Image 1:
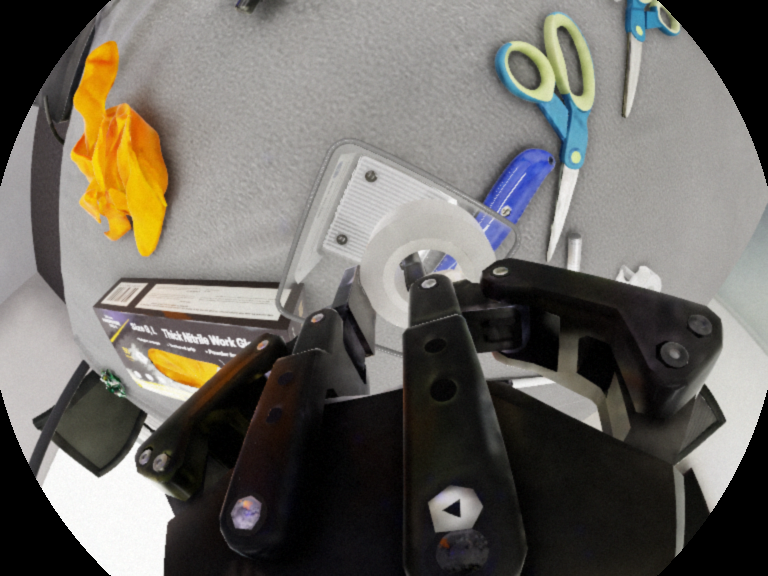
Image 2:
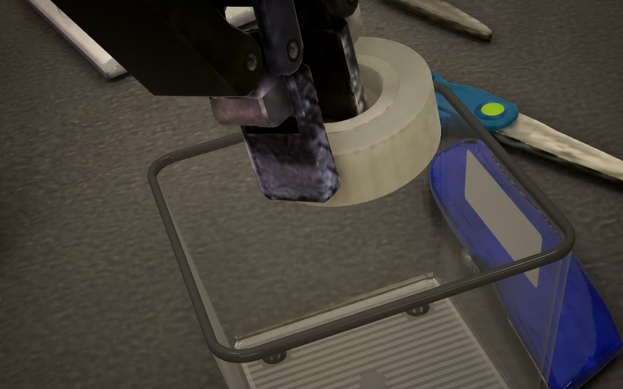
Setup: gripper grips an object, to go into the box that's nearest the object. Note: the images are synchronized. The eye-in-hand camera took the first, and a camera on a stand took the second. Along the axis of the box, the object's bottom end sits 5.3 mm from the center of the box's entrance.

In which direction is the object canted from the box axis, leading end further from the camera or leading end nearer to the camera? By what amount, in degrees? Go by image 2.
further, 5.9°
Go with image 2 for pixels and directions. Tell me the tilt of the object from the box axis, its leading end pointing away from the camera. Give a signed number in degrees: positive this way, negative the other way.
5.9
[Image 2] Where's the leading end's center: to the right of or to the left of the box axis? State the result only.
right
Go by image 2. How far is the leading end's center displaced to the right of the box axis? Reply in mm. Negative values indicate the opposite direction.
4.2
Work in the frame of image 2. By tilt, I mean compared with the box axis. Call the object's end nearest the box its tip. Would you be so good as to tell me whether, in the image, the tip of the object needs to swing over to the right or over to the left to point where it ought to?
It needs to swing 4.3° over to the left.
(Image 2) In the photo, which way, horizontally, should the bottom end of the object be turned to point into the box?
Left
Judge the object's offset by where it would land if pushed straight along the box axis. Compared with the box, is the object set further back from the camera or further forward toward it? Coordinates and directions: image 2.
Further back
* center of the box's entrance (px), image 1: (392, 274)
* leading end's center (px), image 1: (428, 257)
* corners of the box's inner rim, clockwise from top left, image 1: (338, 136), (524, 235), (426, 363), (275, 311)
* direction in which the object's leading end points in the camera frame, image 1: [0.11, -0.56, 0.82]
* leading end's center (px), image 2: (349, 143)
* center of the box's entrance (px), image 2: (342, 196)
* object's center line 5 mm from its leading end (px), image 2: (346, 130)
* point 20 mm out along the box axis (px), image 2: (333, 137)
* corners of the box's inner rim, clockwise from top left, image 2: (148, 161), (433, 77), (578, 239), (221, 356)
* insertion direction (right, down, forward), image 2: [0.15, 0.80, 0.58]
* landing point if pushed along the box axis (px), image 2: (351, 158)
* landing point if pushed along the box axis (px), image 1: (426, 252)
